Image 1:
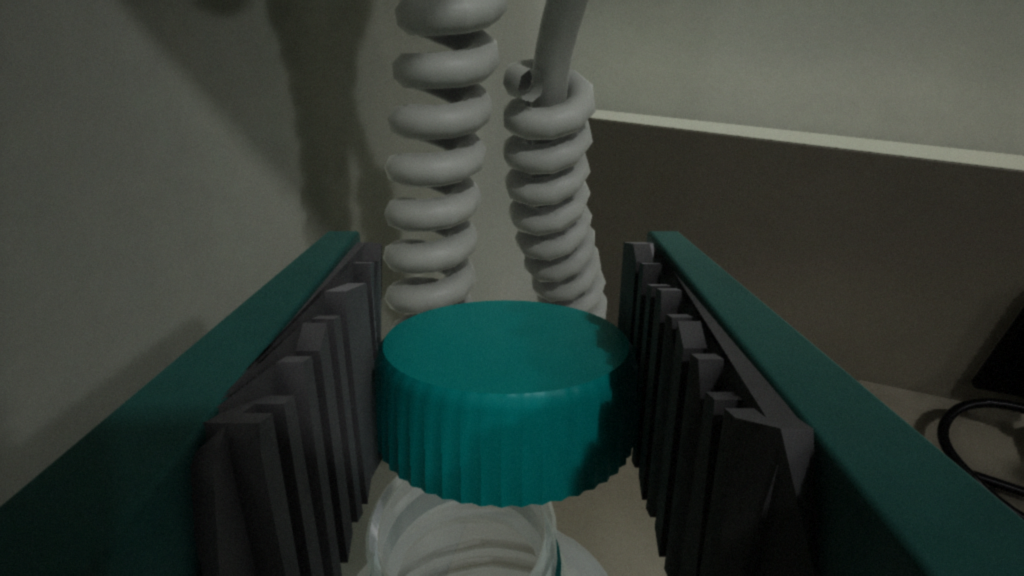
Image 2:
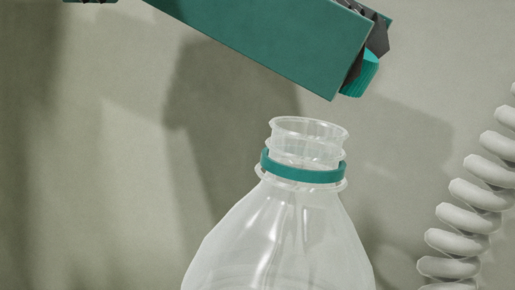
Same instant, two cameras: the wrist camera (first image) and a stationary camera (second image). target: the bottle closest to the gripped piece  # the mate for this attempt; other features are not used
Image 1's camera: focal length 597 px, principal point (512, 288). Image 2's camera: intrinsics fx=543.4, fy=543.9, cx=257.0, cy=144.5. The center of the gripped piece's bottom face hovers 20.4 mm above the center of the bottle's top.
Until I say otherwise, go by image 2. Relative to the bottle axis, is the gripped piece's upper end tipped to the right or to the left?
right
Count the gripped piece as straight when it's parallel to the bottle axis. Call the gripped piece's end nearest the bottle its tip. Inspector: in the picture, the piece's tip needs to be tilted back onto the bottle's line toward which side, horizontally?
Right
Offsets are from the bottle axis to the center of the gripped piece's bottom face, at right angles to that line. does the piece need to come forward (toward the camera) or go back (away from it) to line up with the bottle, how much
back, 7.1 mm
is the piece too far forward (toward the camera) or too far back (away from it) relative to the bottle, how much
too far forward, 7.1 mm
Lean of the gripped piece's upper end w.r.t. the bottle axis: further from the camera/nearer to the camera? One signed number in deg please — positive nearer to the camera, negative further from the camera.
+7
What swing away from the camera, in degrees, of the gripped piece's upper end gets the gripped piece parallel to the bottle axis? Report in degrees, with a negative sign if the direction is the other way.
+7
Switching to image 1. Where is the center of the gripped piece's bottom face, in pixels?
(505, 426)
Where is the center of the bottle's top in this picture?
(461, 524)
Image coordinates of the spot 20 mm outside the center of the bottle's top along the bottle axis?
(450, 440)
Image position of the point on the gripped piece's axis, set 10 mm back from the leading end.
(506, 353)
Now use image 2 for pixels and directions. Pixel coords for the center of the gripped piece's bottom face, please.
(319, 69)
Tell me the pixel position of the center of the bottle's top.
(309, 125)
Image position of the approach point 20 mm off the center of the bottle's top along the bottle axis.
(319, 68)
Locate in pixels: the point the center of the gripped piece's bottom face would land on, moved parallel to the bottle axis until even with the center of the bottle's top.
(308, 130)
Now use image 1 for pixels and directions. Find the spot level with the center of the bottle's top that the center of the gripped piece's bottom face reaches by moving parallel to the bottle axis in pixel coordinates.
(508, 512)
